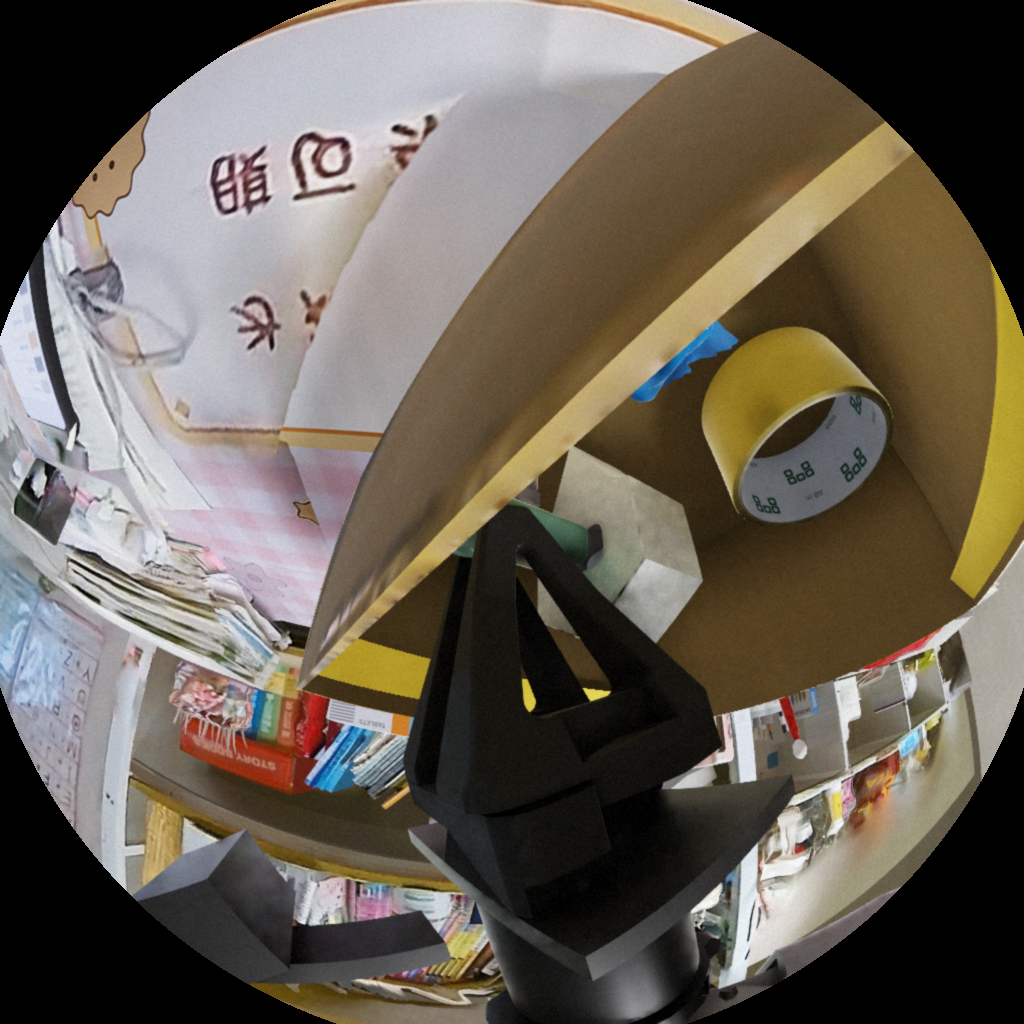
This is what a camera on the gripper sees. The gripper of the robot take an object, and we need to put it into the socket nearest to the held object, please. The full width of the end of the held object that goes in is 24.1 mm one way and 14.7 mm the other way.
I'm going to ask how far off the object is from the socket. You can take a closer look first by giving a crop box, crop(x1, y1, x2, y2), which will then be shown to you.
crop(520, 490, 630, 600)
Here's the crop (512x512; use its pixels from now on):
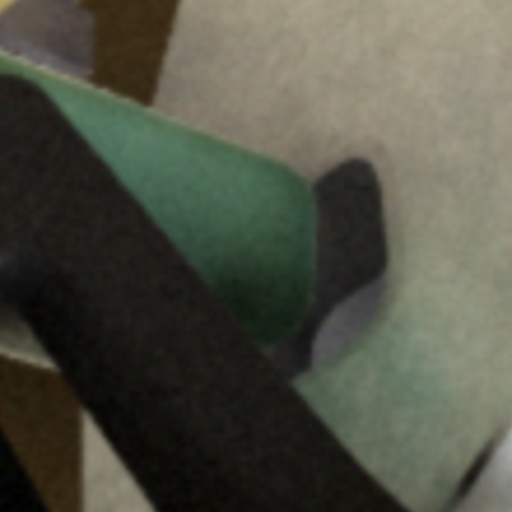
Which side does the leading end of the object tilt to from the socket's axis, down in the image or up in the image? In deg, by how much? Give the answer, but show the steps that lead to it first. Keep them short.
Leading end at (245, 295)
10 mm back along its center line: (139, 259)
If it were straight, that would be at (140, 258)
The difference has a component of 0.9 px down in the image
At about 13.34 px/mm, that's 0.9 / 13.34 = 0.1 mm
Its rear end leans asin(0.1 / 10) = 1° that way, so its leading end points up in the image
Answer: Up, 1 deg
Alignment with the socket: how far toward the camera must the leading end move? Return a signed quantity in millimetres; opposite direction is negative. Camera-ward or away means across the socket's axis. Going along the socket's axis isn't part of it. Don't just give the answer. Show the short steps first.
Leading end at (245, 295), socket at (279, 297)
Gap along the axis ≈ 2.0 mm
Pushed straight in, it lands at (265, 302)
Its miss has a component of 11.4 px away from the camera
Scale that way ≈ 7.08 px/mm
Offset = 11.4 / 7.08 = 1.6 mm
Answer: 1.6
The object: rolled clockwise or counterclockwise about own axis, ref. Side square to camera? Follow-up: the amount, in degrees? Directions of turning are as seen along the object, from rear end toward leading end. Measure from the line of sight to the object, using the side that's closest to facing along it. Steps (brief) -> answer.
Across its leading end, its midline runs from (239, 369) to (251, 224)
Square to the camera, that would run from (220, 369) to (271, 221)
So it's rolled about 25° counterclockwise
Answer: Counterclockwise, 25 deg
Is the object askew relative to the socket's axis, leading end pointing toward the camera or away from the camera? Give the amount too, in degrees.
0 deg
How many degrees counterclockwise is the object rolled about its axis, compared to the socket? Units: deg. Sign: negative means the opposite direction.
-13
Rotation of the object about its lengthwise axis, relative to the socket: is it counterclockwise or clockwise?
Clockwise
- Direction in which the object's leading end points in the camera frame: [0.87, 0.32, 0.37]
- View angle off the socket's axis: 56 deg
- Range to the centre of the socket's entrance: 13.5 cm
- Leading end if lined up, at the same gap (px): (259, 290)
